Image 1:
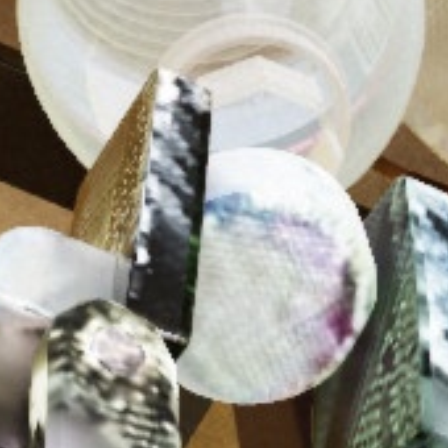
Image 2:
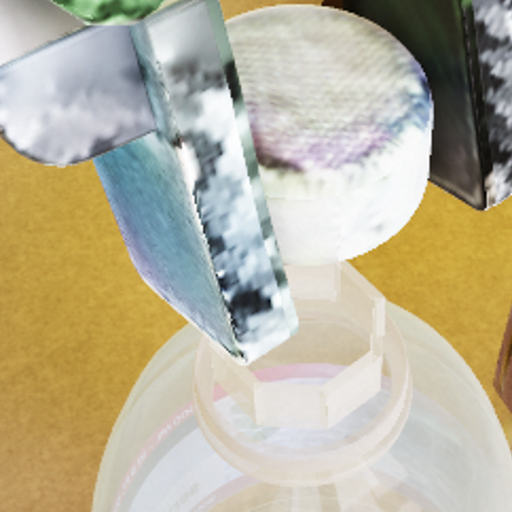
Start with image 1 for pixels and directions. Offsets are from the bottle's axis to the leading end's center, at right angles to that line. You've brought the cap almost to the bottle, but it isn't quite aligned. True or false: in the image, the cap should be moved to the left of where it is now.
False
